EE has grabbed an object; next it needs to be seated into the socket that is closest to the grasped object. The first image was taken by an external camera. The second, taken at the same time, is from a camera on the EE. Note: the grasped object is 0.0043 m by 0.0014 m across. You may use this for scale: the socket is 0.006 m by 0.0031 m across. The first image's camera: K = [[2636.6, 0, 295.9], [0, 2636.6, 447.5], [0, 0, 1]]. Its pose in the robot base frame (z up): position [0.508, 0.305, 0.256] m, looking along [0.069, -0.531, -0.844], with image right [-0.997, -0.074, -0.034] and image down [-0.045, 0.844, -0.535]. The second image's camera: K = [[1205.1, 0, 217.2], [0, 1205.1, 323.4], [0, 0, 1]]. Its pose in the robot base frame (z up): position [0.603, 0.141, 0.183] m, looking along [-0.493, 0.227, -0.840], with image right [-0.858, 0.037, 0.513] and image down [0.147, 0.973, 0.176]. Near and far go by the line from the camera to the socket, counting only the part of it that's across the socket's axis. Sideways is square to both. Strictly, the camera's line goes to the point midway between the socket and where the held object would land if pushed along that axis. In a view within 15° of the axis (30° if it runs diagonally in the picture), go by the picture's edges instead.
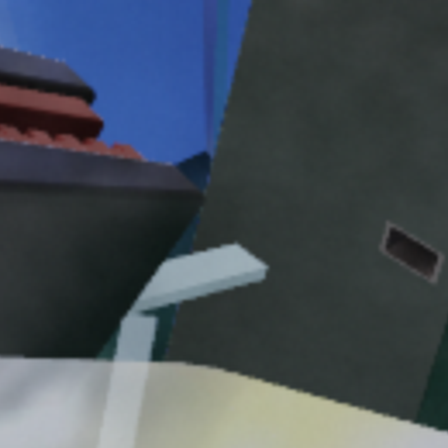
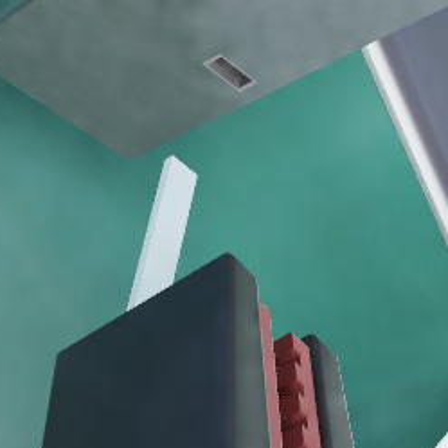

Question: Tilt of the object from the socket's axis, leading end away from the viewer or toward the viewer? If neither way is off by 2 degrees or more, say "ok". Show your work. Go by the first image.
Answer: Leading end at [249, 261]
10 mm back along its center line: [182, 278]
If it were straight, that would be at [185, 298]
The difference has a component of 7.2 px toward the viewer
At about 7.54 px/mm, that's 7.2 / 7.54 = 1.0 mm
Its tail end leans asin(1.0 / 10) = 6° that way, so its leading end points away from the viewer
=> away
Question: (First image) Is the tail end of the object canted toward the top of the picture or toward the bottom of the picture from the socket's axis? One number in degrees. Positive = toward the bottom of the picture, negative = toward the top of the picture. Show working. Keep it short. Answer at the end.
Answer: Leading end at [249, 261]
10 mm back along its center line: [182, 278]
If it were straight, that would be at [185, 298]
The difference has a component of 18.7 px toward the top of the picture
At about 10.78 px/mm, that's 18.7 / 10.78 = 1.7 mm
Its tail end leans asin(1.7 / 10) = 10° that way, so its leading end points toward the bottom of the picture
=> -10
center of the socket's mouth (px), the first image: [411, 252]
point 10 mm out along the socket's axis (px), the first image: [355, 287]
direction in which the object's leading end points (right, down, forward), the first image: [0.61, -0.21, 0.77]
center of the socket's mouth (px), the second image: [229, 73]
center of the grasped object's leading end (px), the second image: [181, 167]
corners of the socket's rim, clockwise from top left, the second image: [206, 65], [221, 56], [253, 81], [238, 88]
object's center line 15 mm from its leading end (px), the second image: [158, 259]
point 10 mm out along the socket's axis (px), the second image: [214, 132]
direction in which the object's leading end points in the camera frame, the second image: [0.16, -0.79, 0.59]
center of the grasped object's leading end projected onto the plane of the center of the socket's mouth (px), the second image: [216, 36]
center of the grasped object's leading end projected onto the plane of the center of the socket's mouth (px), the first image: [372, 189]
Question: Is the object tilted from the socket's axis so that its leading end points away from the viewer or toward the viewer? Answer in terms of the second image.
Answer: away
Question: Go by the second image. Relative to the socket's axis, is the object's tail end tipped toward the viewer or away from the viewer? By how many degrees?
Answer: toward, 11 degrees
